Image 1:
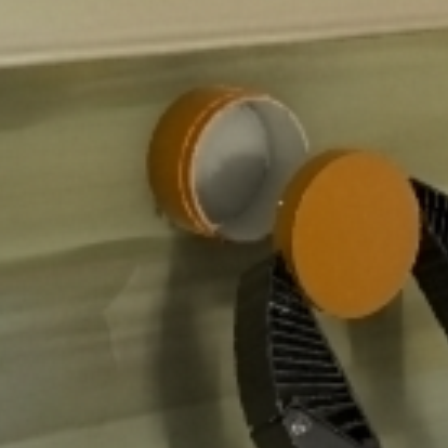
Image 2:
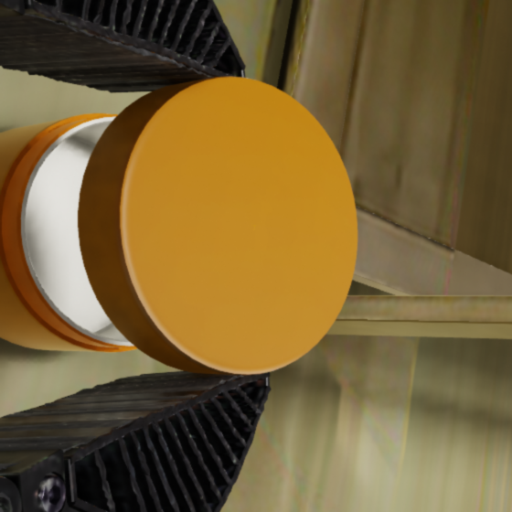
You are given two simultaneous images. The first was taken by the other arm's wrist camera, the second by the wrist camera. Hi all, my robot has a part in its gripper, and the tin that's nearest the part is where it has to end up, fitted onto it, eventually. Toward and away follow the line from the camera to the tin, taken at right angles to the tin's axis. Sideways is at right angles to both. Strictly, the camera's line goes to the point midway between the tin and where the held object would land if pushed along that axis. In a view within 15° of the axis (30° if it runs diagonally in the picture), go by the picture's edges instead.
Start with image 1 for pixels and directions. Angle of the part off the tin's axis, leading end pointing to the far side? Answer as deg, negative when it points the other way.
0
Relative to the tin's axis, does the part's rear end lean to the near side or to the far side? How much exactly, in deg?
0°
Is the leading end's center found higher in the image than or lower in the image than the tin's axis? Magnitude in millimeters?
Lower, 10.9 mm
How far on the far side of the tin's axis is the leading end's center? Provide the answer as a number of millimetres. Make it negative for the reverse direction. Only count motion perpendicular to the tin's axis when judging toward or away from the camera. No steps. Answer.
10.0
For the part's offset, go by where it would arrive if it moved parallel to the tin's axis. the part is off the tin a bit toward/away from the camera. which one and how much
away, 10.0 mm
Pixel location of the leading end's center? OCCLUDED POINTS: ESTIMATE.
[338, 228]
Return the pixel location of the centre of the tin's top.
[251, 169]
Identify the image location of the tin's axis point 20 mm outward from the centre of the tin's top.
[283, 177]
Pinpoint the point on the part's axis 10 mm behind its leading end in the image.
[356, 233]
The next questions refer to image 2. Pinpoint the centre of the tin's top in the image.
[133, 231]
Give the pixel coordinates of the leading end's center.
[212, 229]
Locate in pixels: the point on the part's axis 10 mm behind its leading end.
[250, 226]
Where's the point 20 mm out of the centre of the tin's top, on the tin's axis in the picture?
[194, 226]
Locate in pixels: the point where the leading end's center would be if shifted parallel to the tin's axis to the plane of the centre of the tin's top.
[69, 240]
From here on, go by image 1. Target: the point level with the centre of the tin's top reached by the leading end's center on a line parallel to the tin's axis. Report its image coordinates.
[266, 207]
